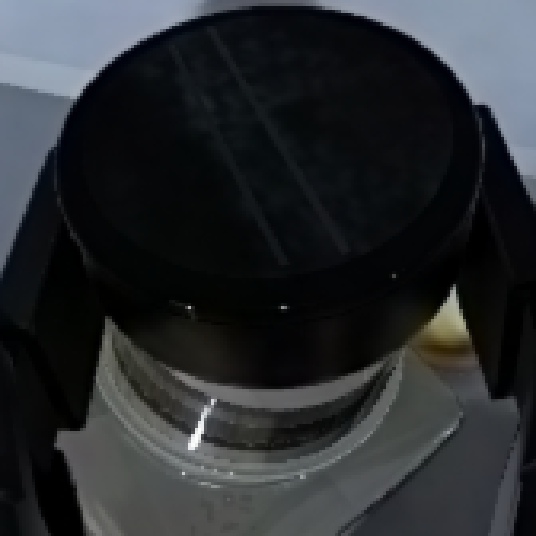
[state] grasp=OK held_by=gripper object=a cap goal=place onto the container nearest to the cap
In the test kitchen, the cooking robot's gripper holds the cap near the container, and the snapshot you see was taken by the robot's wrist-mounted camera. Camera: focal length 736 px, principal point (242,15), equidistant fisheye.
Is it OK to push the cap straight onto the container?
Not yet. Tilt the cap's top 14° right and 4° farther from the camera, pivoting on its lower end. Move the cap 1.4 mm right. Then guide it straight on.
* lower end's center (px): (274,220)
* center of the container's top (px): (265,278)
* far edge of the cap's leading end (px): (310,96)
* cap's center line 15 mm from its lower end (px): (267,148)
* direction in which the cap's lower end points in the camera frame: [0.09, 0.82, 0.57]
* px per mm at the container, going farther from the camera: 5.1
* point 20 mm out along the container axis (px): (292,196)
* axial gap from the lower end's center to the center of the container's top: 13.6 mm
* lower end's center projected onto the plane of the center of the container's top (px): (257,273)
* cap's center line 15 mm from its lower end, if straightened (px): (296,148)
